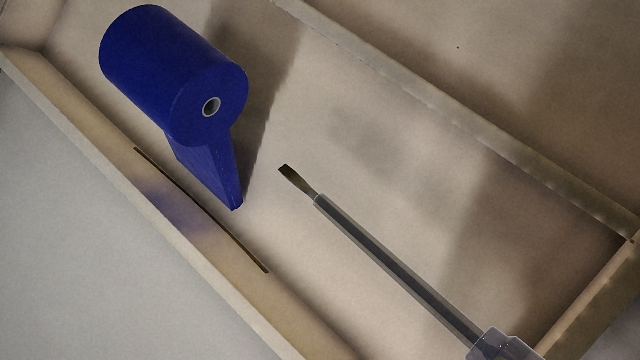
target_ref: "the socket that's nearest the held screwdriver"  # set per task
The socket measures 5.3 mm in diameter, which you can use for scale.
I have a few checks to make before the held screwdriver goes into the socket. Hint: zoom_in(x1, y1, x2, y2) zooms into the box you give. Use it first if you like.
zoom_in(170, 40, 420, 290)
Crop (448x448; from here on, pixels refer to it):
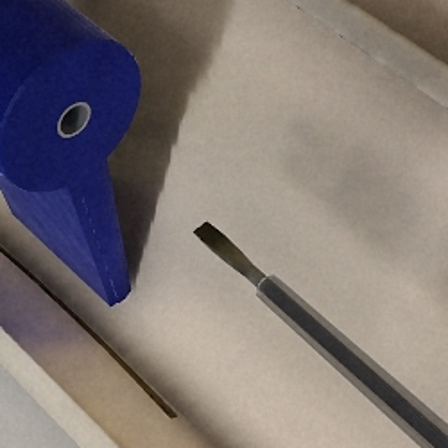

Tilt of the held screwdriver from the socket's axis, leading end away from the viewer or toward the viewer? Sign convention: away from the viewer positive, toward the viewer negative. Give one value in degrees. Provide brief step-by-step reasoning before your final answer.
Leading end at [200, 227]
30 mm back along its center line: [341, 353]
If it were straight, that would be at [346, 350]
The difference has a component of 1.9 px toward the viewer
At about 1.94 px/mm, that's 1.9 / 1.94 = 1.0 mm
Its tail end leans asin(1.0 / 30) = 2° that way, so its leading end points away from the viewer
Answer: 2

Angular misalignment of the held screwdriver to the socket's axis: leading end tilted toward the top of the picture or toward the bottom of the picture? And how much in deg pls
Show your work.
Leading end at [200, 227]
30 mm back along its center line: [341, 353]
If it were straight, that would be at [346, 350]
The difference has a component of 4.9 px toward the bottom of the picture
At about 7.17 px/mm, that's 4.9 / 7.17 = 0.7 mm
Its tail end leans asin(0.7 / 30) = 1° that way, so its leading end points toward the top of the picture
Answer: 1° up

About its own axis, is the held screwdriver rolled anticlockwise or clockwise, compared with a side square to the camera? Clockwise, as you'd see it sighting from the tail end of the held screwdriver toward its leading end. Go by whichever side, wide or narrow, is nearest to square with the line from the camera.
Clockwise

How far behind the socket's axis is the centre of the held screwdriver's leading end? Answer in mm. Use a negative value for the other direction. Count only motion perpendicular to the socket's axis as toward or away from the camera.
7.0

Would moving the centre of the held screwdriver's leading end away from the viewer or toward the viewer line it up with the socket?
Toward

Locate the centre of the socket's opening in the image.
[74, 120]

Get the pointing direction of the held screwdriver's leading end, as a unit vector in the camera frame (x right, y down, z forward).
[-0.69, -0.60, 0.42]

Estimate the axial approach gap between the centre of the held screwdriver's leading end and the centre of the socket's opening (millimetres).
25.2

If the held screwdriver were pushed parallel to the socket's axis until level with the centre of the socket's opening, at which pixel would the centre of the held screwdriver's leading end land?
[94, 137]
